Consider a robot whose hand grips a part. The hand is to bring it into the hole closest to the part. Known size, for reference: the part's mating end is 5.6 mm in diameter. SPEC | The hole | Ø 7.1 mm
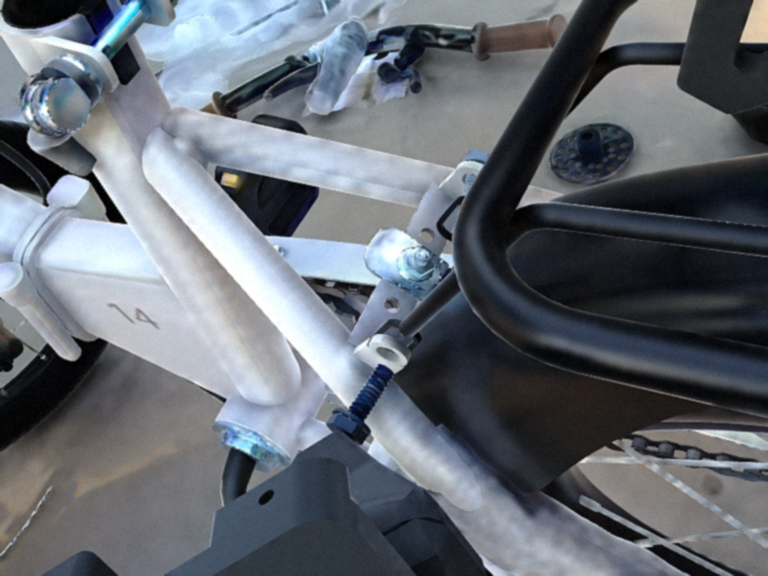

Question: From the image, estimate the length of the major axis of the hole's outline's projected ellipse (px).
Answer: 25
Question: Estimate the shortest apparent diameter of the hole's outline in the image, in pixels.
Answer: 10
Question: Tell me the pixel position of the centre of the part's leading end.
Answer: [386, 370]
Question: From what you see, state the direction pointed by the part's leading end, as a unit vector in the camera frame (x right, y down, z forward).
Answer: [0.53, -0.75, 0.40]
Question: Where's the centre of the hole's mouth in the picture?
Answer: [387, 354]
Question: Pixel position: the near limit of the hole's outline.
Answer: [390, 349]
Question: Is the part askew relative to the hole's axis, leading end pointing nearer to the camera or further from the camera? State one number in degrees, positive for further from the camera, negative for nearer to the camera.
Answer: -5
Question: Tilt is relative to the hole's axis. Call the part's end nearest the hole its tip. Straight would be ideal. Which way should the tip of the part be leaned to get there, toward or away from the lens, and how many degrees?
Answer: Away from the lens, 5°
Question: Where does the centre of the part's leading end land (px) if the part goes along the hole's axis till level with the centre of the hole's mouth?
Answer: [393, 354]
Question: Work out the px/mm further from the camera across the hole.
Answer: 1.5
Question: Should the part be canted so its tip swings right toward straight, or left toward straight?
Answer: Left
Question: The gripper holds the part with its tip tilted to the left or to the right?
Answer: The tip is tilted to the right.
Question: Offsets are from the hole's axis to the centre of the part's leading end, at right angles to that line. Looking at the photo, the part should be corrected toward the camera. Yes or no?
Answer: No
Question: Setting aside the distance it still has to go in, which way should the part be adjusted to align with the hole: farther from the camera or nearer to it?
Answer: Farther
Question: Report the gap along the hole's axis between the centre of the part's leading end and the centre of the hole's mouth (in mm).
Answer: 5.2
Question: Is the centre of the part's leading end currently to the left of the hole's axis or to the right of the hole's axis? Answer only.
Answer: Right
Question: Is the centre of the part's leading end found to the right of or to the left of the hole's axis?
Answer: Right
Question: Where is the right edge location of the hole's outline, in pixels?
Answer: [399, 360]
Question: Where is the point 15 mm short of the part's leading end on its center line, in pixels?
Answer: [356, 414]
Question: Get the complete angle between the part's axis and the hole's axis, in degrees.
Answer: 8
